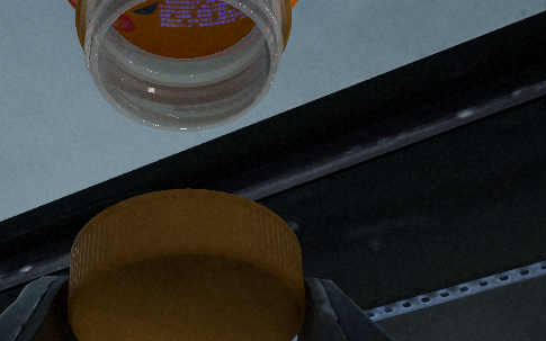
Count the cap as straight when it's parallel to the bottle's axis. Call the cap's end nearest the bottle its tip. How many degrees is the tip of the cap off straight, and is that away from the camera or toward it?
2°, away from the camera
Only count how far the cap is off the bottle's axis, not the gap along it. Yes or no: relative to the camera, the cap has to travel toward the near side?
Yes
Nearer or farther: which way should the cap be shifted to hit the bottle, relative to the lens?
Nearer
